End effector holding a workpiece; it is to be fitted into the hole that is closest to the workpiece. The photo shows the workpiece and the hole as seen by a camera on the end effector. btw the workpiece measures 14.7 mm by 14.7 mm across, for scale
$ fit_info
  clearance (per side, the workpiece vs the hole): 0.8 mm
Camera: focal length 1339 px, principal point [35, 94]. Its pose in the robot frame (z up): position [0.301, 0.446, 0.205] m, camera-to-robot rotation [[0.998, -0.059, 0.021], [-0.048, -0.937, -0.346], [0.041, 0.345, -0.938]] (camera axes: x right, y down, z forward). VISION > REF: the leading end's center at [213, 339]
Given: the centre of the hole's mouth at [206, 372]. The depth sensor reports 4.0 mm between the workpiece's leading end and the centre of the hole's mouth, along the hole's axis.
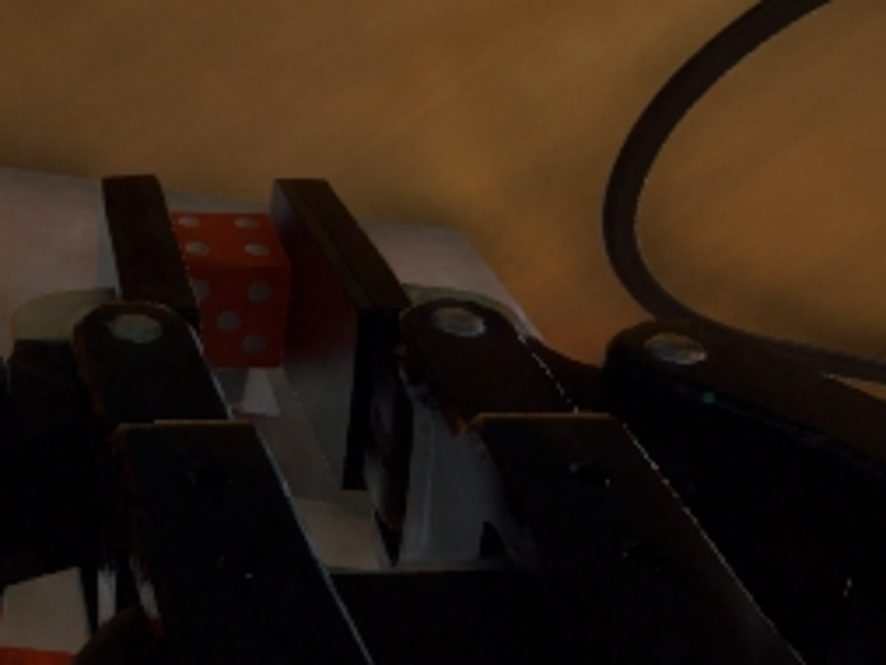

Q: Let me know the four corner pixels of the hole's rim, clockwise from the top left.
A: [136, 331], [255, 347], [281, 416], [151, 400]

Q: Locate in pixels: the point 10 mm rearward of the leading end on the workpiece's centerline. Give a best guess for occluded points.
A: [219, 269]

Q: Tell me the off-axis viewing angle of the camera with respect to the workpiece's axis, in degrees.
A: 60

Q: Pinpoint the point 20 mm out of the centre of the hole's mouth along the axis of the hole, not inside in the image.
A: [240, 232]

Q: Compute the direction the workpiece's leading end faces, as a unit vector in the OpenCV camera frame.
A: [-0.04, 0.94, 0.35]

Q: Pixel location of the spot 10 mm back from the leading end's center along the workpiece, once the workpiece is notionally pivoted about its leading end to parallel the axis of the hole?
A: [229, 270]

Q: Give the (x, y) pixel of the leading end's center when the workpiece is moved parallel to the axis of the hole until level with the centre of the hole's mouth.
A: [206, 365]

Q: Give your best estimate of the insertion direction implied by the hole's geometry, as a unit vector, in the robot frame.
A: [-0.21, -0.98, 0.00]

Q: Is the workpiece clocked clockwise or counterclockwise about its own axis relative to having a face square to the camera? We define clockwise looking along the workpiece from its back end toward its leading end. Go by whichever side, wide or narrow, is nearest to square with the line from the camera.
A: counterclockwise

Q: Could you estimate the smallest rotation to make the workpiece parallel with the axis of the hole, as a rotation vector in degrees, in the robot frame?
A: [0, 0, -7]

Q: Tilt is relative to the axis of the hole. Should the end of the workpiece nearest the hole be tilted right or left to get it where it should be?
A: left

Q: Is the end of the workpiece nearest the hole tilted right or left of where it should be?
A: right

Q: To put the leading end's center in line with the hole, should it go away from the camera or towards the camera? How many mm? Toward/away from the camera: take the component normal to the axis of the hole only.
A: 2 mm towards

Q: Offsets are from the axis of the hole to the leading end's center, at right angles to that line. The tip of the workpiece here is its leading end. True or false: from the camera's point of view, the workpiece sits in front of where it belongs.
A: False

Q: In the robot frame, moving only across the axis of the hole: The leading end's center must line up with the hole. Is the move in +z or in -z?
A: +z

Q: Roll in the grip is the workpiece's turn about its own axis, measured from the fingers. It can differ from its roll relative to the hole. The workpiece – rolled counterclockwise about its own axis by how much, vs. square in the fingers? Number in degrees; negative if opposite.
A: -2
